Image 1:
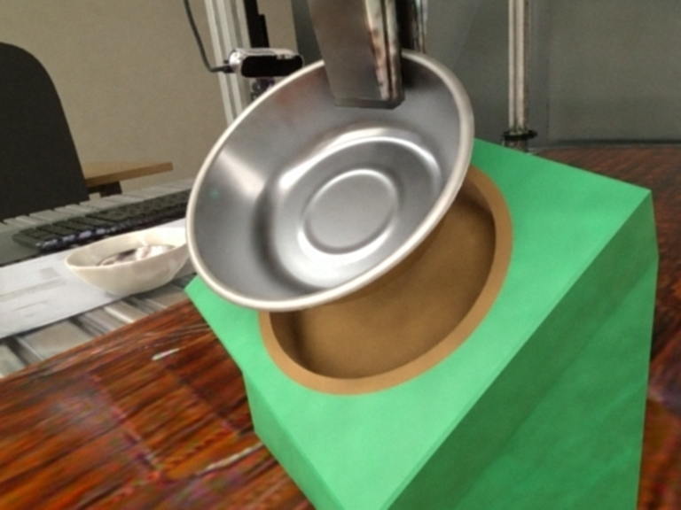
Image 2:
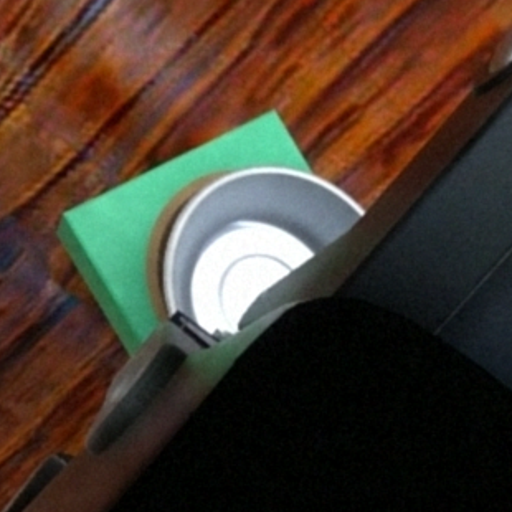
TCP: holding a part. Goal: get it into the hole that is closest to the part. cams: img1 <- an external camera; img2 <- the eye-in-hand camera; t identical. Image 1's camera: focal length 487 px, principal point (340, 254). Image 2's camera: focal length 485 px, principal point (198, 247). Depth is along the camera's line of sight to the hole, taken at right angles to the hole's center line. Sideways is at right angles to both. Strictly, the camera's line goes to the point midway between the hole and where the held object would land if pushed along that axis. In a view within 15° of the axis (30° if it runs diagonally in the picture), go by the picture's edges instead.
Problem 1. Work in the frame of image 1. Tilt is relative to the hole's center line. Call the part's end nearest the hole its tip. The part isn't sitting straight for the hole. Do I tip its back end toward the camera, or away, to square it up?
Away
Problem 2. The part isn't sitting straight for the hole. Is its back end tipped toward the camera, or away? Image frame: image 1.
Toward
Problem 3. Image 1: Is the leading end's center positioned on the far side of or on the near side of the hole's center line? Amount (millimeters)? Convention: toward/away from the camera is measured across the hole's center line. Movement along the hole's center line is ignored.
Far side, 10.0 mm
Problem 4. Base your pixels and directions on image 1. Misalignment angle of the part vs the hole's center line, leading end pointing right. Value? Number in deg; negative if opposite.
-1
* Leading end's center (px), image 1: (349, 211)
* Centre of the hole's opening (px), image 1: (370, 259)
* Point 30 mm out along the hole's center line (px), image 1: (309, 189)
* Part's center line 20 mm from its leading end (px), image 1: (315, 166)
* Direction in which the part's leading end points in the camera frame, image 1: [0.43, 0.48, 0.77]
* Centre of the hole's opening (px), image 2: (250, 271)
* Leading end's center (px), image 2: (263, 299)
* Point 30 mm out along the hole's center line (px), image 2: (295, 255)
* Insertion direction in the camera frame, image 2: [-0.35, 0.21, 0.91]
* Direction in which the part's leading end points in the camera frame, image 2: [-0.29, 0.32, 0.90]
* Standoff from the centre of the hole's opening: 9.1 mm
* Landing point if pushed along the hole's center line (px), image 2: (250, 302)
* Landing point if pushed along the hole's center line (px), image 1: (365, 230)
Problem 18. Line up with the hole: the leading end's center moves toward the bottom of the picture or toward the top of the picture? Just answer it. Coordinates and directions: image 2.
Up
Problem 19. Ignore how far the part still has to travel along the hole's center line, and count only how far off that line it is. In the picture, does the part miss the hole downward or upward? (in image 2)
It misses downward in the picture.
